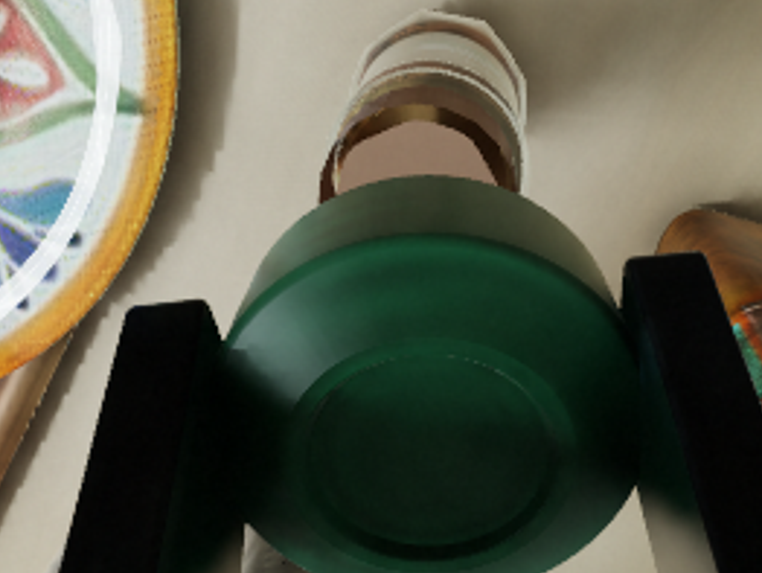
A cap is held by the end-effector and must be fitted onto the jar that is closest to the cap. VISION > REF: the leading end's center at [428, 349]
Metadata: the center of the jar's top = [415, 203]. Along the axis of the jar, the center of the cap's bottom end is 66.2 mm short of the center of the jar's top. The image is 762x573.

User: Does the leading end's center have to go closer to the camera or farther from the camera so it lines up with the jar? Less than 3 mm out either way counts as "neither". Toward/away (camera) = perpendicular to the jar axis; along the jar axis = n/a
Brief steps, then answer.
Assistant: Leading end at [428, 349], jar at [415, 203]
Gap along the axis ≈ 66.2 mm
Pushed straight on, it lands at [447, 177]
Its miss has a component of 31.2 px closer to the camera
Scale that way ≈ 5.46 px/mm
Offset = 31.2 / 5.46 = 5.7 mm
Answer: Farther
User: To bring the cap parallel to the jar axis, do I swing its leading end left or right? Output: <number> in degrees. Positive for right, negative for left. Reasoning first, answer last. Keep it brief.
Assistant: Leading end at [428, 349]
10 mm back along its center line: [429, 403]
If it were straight, that would be at [423, 395]
The difference has a component of 6.8 px right
At about 10.23 px/mm, that's 6.8 / 10.23 = 0.7 mm
Its tail end leans asin(0.7 / 10) = 4° that way, so its leading end points left
Answer: 4
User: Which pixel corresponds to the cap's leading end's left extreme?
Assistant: [240, 325]
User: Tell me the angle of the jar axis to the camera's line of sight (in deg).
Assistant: 18°
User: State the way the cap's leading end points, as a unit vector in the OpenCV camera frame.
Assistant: [0.00, -0.46, 0.89]
